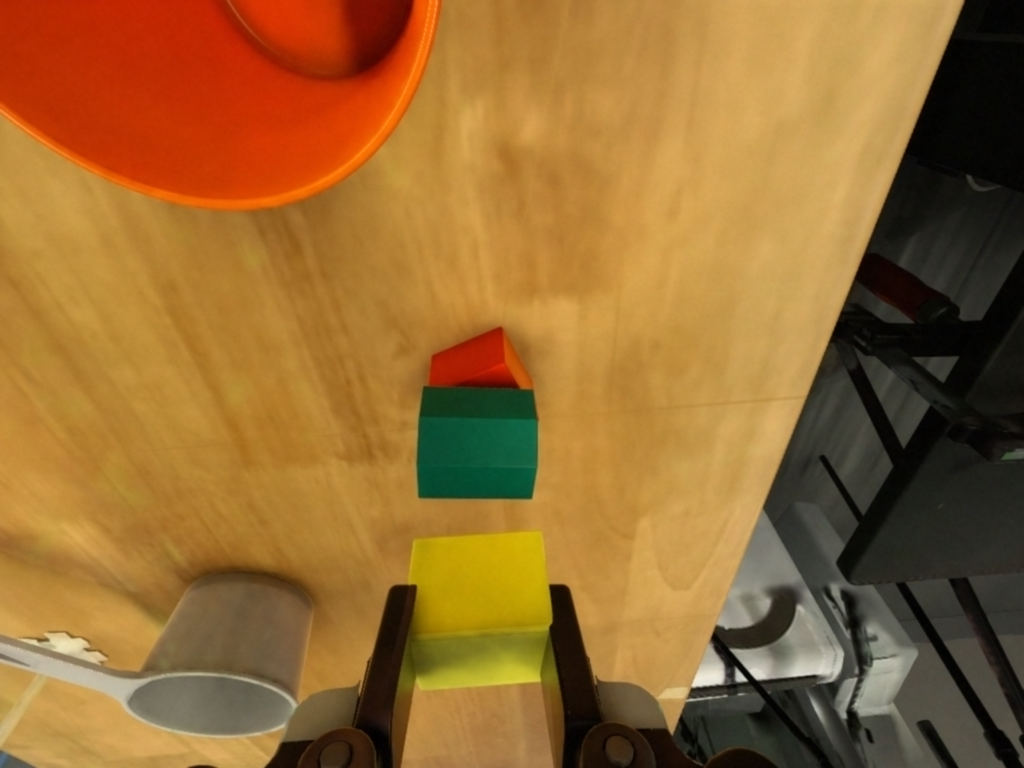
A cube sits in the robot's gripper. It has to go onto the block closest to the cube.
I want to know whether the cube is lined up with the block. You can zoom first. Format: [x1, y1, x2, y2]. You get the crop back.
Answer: [340, 380, 690, 730]
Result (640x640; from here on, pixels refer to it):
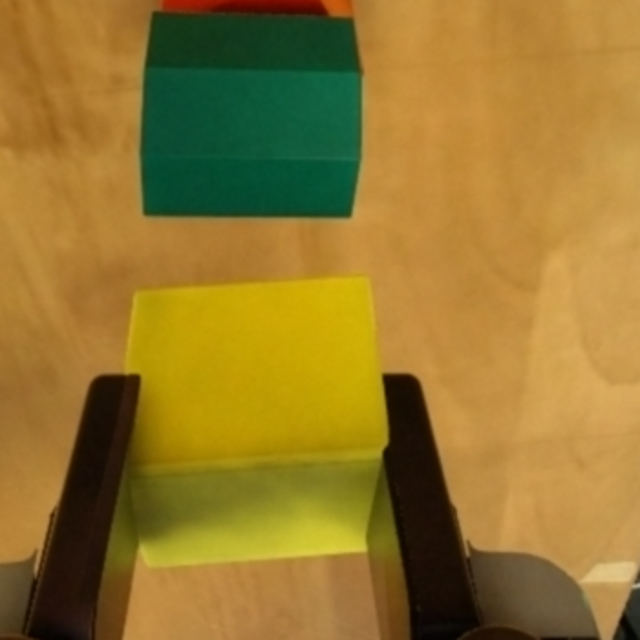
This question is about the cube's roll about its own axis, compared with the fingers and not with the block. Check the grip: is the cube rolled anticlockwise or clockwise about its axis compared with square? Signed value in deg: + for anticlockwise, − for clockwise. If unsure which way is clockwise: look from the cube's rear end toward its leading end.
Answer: +6
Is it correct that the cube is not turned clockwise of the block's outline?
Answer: Yes
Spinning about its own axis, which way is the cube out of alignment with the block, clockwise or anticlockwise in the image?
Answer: It's out anticlockwise.
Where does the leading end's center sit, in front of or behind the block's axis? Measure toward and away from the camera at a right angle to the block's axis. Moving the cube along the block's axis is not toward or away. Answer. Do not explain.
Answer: behind
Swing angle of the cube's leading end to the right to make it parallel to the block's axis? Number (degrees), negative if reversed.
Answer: 0
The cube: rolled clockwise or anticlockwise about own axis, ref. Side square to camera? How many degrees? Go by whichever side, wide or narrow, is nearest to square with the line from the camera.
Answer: 4° anticlockwise
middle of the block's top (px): [249, 188]
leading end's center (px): [259, 331]
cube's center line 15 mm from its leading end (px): [260, 424]
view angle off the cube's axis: 57°
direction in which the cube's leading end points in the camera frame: [-0.05, -0.61, 0.79]
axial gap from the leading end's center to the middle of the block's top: 25.2 mm
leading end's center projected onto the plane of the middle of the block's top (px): [258, 205]
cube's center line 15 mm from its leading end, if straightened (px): [260, 424]
